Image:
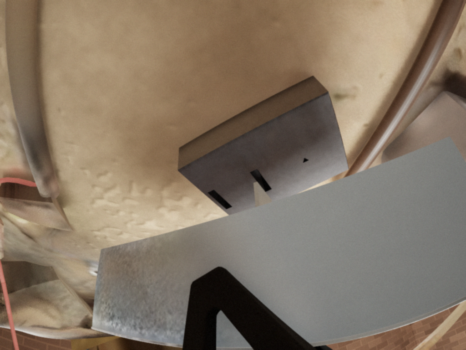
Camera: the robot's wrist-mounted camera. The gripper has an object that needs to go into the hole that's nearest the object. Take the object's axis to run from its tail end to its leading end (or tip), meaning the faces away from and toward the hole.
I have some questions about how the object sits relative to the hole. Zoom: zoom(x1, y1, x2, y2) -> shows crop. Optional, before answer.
zoom(160, 90, 420, 350)
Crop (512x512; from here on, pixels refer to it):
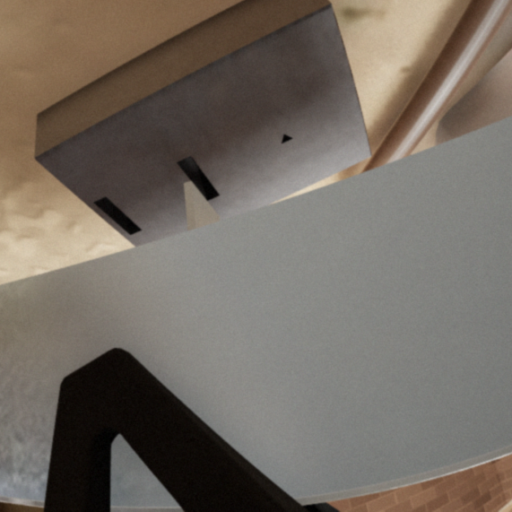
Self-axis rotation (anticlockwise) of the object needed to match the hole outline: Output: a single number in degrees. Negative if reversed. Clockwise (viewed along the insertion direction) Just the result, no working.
0
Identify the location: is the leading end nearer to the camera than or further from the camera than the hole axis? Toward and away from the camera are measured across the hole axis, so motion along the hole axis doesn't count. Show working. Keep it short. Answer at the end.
Leading end at (202, 200), hole at (199, 179)
Gap along the axis ≈ 16.3 mm
Pushed straight in, it lands at (193, 165)
Its miss has a component of 15.7 px nearer to the camera
Scale that way ≈ 1.81 px/mm
Offset = 15.7 / 1.81 = 8.7 mm
So: nearer
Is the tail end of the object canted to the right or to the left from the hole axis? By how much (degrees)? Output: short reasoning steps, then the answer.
Leading end at (202, 200)
50 mm back along its center line: (218, 345)
If it were straight, that would be at (237, 338)
The difference has a component of 19.8 px to the left
At about 3.59 px/mm, that's 19.8 / 3.59 = 5.5 mm
Its tail end leans asin(5.5 / 50) = 6° that way, so its leading end points to the right
So: 6° left
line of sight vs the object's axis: 56°
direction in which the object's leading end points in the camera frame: [-0.03, -0.78, 0.62]
